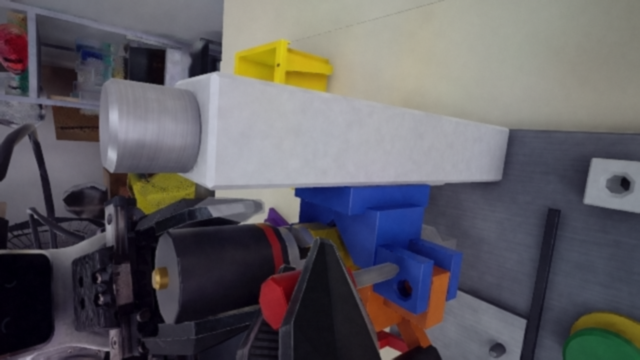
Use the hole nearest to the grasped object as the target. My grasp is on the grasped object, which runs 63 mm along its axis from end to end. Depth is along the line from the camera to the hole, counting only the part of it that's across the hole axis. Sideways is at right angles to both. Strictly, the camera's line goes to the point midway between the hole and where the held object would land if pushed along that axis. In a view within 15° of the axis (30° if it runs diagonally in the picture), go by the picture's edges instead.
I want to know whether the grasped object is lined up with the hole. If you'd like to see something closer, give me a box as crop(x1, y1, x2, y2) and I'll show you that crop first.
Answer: crop(310, 220, 420, 330)
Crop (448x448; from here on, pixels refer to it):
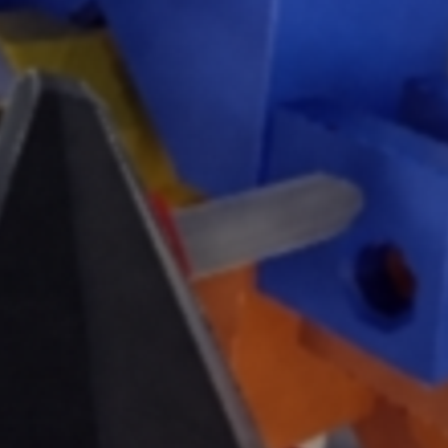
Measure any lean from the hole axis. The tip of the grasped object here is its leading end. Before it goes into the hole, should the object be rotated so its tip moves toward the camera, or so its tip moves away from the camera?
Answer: It should be rotated so its tip moves toward the camera.
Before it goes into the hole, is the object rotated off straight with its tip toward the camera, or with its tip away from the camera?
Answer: It's rotated with its tip away from the camera.
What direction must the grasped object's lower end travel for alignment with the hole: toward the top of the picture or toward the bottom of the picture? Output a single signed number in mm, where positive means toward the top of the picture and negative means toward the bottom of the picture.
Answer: -8.6
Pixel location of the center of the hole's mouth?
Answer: (376, 281)
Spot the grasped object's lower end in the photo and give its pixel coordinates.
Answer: (354, 196)
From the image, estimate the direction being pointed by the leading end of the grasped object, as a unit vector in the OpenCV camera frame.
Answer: [0.75, 0.01, 0.66]
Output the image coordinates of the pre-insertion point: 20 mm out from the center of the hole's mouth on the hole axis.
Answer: (243, 327)
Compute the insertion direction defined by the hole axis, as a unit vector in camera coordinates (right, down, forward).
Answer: [0.78, -0.01, 0.62]
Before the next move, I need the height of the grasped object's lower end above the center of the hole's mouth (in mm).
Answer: 1.1
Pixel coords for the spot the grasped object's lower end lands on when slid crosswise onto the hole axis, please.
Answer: (370, 284)
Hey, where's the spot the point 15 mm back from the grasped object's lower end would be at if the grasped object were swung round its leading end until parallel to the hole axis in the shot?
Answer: (255, 224)
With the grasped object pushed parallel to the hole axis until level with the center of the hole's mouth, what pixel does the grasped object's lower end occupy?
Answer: (360, 195)
